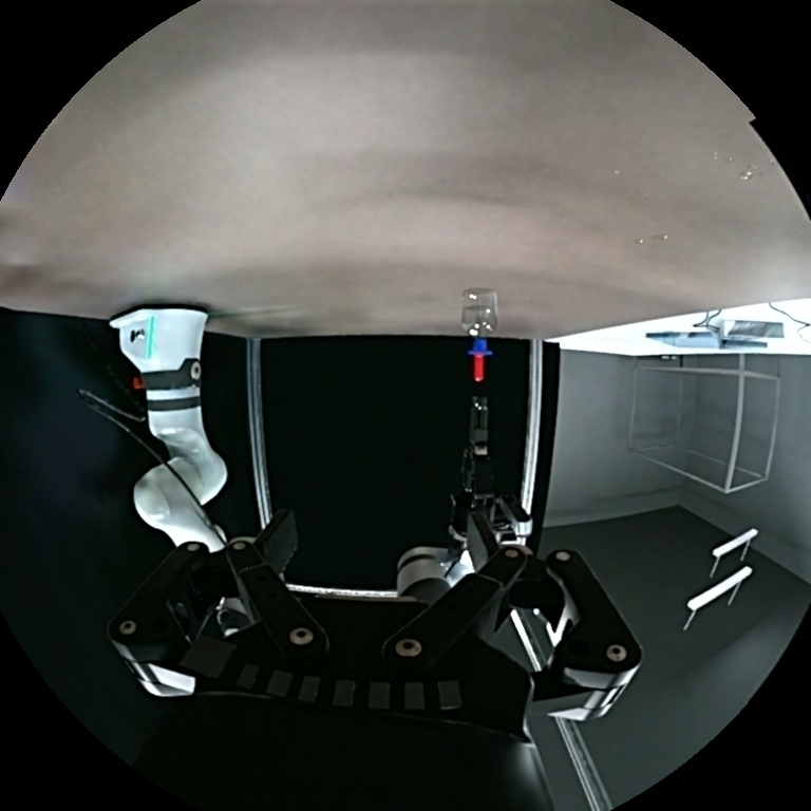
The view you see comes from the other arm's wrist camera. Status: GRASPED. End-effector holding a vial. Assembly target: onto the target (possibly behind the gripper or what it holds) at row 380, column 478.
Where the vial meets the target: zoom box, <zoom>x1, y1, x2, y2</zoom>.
<zoom>430, 370, 540, 480</zoom>
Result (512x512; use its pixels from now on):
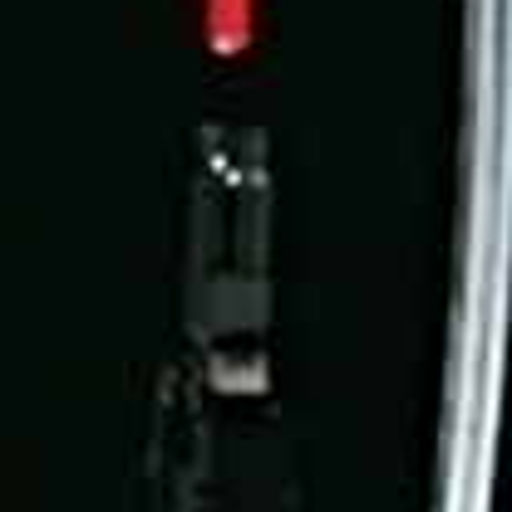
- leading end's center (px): [233, 127]
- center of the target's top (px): [228, 49]
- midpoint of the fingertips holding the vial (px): [225, 264]
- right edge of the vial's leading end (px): [267, 128]
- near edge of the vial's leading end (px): [233, 130]
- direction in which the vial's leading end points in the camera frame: [0.01, -0.99, -0.11]
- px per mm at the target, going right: 2.9
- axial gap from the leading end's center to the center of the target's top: 27.2 mm
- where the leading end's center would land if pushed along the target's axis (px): [235, 49]
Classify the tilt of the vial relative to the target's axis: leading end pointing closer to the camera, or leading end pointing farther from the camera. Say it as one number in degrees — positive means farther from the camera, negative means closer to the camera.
0
